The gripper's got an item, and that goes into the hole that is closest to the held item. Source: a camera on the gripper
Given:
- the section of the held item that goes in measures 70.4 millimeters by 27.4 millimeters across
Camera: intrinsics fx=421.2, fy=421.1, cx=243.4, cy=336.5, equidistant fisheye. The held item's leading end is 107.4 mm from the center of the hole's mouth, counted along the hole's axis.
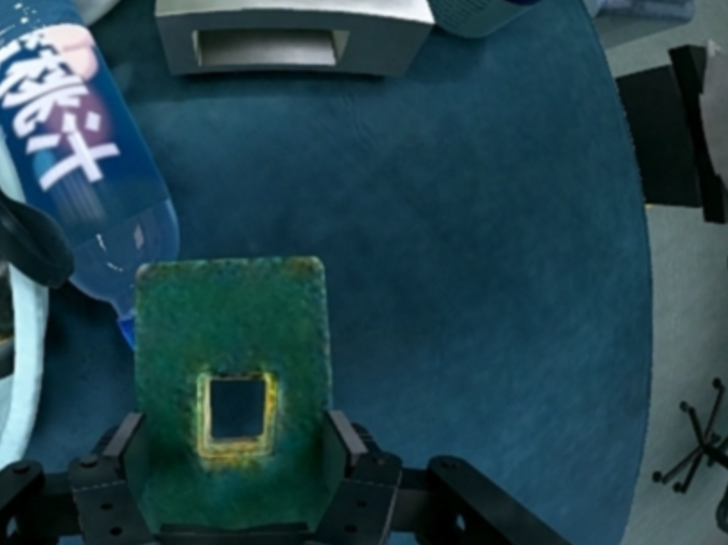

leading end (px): (230, 265)
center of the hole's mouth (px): (270, 46)
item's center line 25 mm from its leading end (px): (232, 329)
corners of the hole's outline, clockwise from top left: (191, 31), (350, 31), (338, 65), (197, 66)
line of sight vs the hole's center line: 50°
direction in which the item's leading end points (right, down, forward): [-0.03, -1.00, 0.08]
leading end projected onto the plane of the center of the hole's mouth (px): (222, 47)

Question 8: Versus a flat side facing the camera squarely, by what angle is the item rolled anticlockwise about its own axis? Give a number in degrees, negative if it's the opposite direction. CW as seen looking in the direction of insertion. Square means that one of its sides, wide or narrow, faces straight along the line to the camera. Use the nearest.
+1

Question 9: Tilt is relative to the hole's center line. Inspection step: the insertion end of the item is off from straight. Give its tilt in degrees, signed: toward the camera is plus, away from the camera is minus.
-4°
